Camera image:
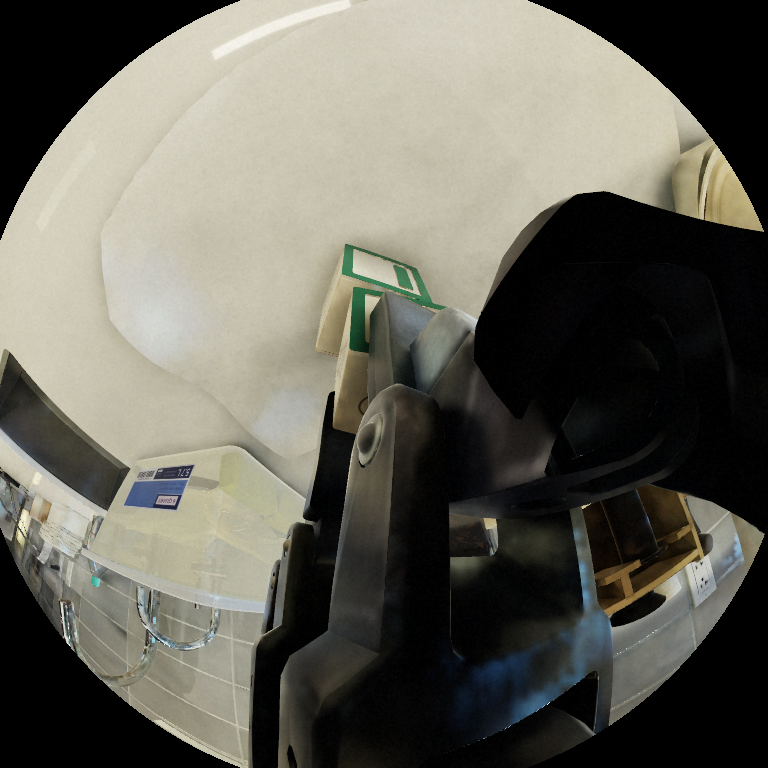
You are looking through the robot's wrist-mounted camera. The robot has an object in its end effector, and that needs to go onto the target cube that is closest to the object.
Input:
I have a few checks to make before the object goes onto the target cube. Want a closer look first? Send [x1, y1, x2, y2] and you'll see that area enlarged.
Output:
[240, 140, 540, 440]
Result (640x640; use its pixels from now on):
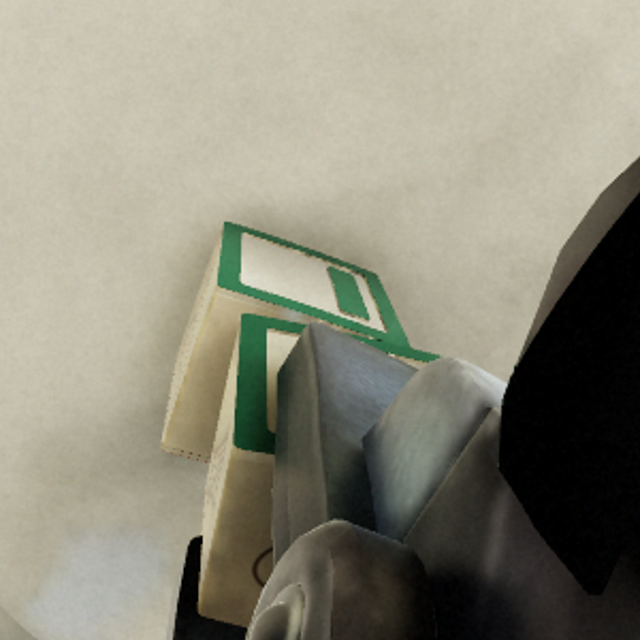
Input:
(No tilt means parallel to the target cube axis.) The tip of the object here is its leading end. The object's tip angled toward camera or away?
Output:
away
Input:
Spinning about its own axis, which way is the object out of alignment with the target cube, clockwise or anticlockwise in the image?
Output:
It's out anticlockwise.
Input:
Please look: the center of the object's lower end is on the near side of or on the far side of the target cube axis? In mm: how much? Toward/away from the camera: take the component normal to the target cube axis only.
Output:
far side, 2 mm
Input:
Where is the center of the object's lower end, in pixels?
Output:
(320, 421)
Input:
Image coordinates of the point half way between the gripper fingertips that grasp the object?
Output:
(304, 488)
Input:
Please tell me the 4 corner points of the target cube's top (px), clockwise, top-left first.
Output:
(216, 285), (414, 352), (330, 493), (159, 451)
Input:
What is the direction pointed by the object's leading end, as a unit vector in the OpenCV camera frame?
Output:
[-0.06, -0.70, 0.72]
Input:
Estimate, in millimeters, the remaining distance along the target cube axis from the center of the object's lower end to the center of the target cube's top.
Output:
3 mm
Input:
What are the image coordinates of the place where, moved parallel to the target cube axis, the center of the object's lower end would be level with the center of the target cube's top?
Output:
(318, 409)
